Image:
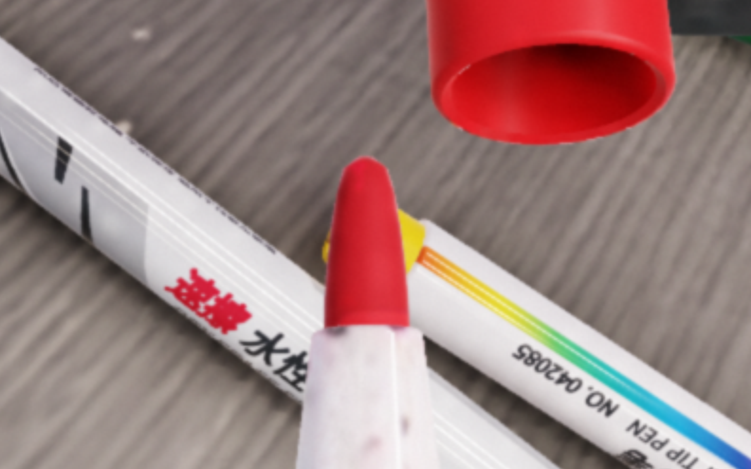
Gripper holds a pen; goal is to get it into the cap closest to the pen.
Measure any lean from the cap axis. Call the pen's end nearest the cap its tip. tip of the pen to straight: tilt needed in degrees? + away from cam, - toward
+11°
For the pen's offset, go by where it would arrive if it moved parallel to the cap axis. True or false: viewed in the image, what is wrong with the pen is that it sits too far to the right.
False
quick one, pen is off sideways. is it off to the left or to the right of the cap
to the left
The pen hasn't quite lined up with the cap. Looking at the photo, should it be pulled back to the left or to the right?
It should be pulled back to the right.
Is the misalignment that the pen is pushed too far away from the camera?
No
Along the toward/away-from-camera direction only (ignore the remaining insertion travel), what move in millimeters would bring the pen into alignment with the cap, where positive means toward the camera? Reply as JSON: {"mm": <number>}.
{"mm": -1.2}
